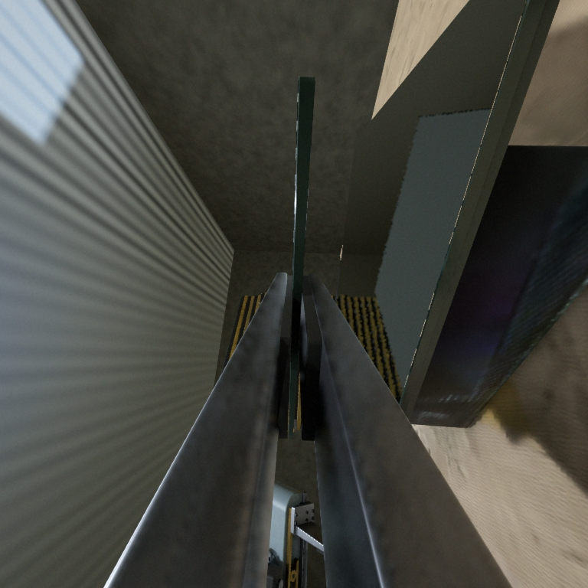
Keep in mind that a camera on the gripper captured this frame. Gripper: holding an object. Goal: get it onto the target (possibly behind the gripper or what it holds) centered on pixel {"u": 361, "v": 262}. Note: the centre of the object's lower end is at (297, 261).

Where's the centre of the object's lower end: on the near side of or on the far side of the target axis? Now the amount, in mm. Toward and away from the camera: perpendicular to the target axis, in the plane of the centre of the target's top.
Unclear from this view: probably between 4 mm to the far side and 15 mm to the far side. A closer look or another angle would help.

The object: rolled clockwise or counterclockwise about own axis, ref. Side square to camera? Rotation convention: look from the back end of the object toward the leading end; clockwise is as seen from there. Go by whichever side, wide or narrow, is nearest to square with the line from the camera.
clockwise

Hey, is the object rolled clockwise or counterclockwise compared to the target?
clockwise

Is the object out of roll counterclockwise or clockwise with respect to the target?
clockwise

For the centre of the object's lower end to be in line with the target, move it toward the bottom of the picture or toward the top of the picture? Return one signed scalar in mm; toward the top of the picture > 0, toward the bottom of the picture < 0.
1

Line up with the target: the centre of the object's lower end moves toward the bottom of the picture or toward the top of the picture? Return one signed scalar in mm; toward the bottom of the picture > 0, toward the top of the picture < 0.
-1

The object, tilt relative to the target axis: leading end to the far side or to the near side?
far side

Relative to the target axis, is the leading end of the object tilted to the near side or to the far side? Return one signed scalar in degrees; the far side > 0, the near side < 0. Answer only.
3
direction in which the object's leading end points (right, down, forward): [1.00, 0.03, 0.01]
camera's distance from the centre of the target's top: 14.5 cm
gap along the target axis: 41 mm
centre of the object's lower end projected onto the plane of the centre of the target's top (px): (357, 263)
